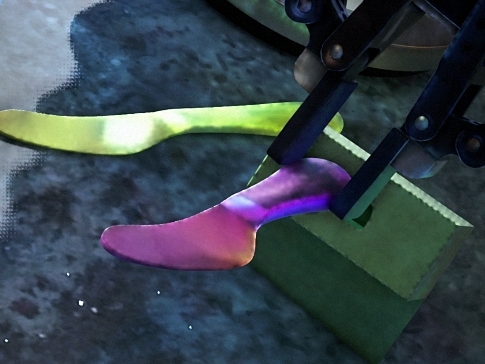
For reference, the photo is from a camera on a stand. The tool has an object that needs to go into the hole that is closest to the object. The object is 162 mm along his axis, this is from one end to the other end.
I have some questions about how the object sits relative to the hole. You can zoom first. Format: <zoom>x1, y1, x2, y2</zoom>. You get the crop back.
<zoom>220, 40, 420, 240</zoom>
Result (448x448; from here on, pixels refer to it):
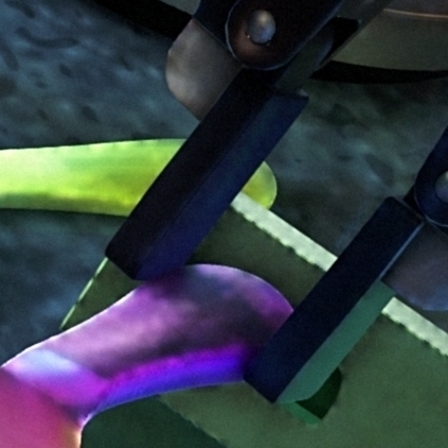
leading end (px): (256, 301)
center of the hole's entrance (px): (264, 345)
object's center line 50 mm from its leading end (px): (138, 350)
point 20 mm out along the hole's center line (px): (237, 341)
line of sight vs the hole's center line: 12.3°
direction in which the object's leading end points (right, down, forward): [0.40, -0.15, 0.90]
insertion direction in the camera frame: [0.26, 0.04, 0.96]
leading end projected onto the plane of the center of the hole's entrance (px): (263, 303)

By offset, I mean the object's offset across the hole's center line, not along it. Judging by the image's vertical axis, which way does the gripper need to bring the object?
Down

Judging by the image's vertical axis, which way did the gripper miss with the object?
Up

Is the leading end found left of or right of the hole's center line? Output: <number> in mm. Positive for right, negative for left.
-0.3

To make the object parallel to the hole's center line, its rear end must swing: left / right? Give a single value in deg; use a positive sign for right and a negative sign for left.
8.5

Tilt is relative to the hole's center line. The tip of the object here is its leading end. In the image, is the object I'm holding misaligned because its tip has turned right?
Yes

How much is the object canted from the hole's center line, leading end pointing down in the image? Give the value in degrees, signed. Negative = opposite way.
-10.5

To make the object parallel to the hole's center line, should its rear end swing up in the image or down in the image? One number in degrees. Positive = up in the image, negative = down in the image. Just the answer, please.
10.5
